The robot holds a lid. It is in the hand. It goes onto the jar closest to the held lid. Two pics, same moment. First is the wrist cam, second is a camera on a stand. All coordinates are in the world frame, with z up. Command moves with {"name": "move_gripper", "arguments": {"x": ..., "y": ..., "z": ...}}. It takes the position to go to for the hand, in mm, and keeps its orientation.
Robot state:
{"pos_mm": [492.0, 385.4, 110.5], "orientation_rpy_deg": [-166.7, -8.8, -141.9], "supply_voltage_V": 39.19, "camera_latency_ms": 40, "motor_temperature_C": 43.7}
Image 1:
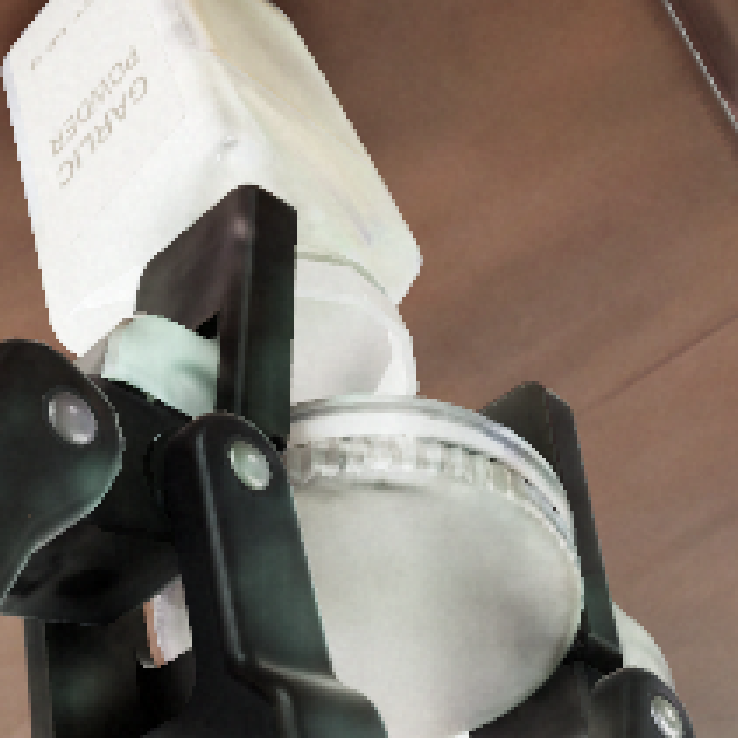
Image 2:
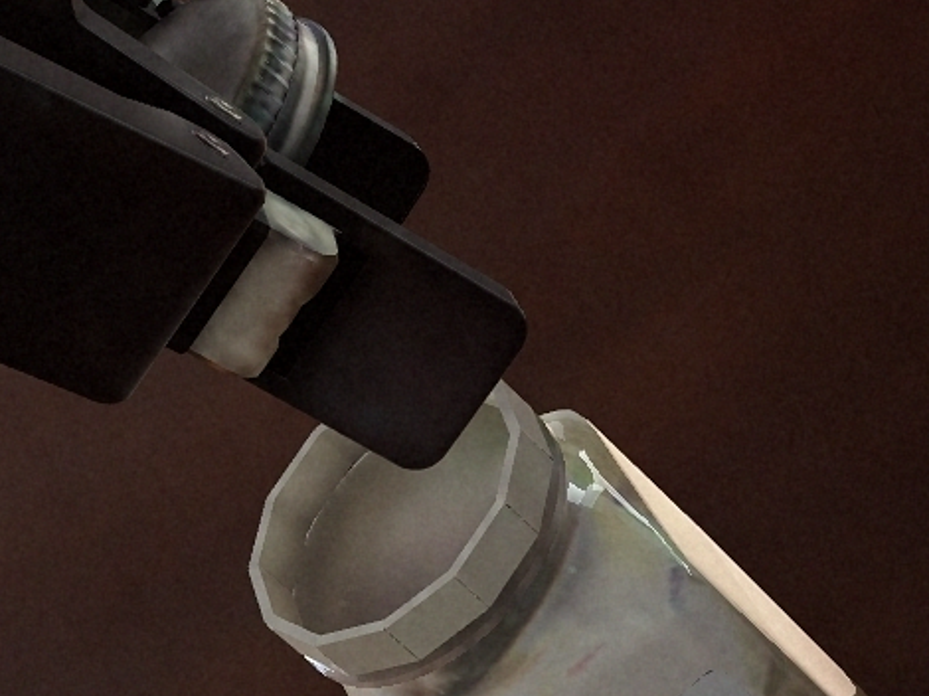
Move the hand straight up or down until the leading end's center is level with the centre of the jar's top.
{"name": "move_gripper", "arguments": {"x": 492.0, "y": 385.4, "z": 71.1}}
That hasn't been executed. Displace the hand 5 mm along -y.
{"name": "move_gripper", "arguments": {"x": 492.0, "y": 380.4, "z": 110.5}}
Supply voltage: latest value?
39.19 V
